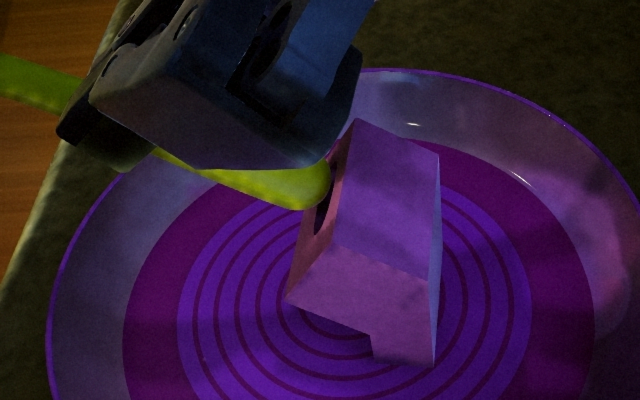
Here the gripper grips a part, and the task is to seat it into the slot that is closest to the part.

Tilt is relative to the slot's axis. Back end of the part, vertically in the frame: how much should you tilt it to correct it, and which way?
4°, up
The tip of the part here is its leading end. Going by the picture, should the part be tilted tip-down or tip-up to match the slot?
tip-down
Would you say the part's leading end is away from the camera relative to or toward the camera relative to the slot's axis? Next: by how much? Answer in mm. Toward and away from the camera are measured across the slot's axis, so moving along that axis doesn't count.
Toward, 0.8 mm
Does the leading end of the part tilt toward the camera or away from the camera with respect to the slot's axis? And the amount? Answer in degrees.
Toward, 6°
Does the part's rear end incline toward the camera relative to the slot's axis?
No
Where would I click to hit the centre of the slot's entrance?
[325, 197]
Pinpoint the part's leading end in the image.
[330, 186]
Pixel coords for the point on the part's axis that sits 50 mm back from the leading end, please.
[158, 127]
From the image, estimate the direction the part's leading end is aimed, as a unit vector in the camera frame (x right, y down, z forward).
[0.94, 0.32, 0.12]
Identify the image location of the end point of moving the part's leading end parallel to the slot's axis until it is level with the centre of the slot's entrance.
[330, 186]
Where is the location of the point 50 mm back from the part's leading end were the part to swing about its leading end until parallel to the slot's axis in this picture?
[162, 114]
